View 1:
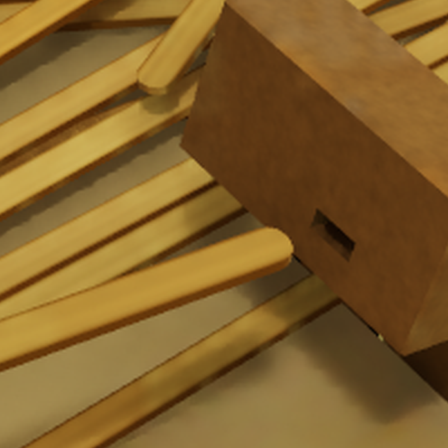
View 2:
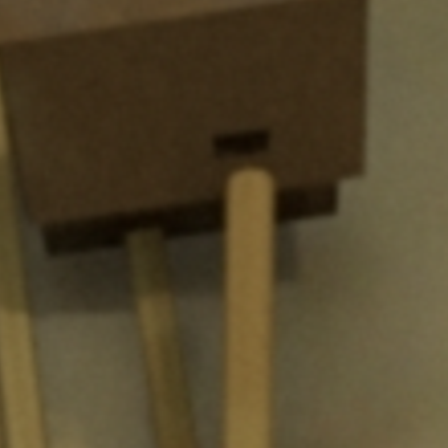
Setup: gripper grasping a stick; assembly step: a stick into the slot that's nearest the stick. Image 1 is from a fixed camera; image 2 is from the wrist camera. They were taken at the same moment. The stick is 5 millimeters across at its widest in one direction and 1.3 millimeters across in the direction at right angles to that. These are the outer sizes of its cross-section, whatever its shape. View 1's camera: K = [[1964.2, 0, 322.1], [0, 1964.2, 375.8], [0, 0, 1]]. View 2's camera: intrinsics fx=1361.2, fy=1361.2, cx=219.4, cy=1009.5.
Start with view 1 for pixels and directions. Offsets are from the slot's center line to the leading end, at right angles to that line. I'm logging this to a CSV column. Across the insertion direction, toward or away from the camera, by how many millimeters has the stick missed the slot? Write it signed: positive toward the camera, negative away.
0.9
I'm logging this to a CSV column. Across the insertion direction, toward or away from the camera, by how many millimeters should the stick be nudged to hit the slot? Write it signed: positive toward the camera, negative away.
-0.9
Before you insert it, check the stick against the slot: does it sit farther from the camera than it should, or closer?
Closer
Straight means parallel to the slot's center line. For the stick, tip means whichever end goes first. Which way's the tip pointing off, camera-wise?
Toward the camera.
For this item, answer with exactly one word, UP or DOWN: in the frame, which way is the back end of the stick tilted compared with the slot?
DOWN
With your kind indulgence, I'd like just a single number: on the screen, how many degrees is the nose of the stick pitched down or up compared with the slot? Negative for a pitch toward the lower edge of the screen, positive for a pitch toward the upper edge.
+3°
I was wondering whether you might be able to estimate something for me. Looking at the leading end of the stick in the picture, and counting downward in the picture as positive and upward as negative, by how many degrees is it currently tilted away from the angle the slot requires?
-3°
